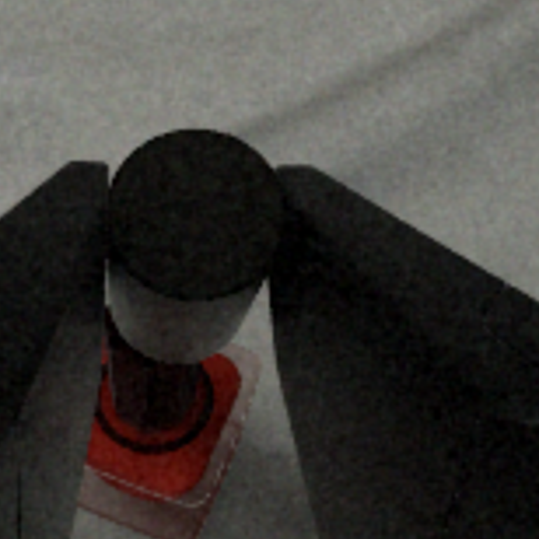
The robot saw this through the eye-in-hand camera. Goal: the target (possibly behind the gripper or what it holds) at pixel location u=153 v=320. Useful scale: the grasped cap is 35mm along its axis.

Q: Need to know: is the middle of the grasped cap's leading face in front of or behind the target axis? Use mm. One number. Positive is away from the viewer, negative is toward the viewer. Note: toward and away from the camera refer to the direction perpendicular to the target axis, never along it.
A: 1.9
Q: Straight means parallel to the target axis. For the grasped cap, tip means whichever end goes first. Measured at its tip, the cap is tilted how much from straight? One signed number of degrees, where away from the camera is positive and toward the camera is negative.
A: +9.6°
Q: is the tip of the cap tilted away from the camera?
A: yes
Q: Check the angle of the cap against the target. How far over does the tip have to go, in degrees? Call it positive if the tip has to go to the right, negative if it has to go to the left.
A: +1.7°
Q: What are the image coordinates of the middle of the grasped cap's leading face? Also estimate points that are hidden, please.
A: (178, 296)
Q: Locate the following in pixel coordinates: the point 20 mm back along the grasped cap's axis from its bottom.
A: (187, 253)
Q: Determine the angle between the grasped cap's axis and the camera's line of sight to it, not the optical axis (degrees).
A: 13.5
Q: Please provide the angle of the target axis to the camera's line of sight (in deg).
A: 21.6
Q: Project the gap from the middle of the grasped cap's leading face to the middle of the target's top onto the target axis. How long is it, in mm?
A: 3.6 mm
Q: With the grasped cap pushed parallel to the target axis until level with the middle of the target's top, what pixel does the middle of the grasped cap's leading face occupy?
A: (177, 307)
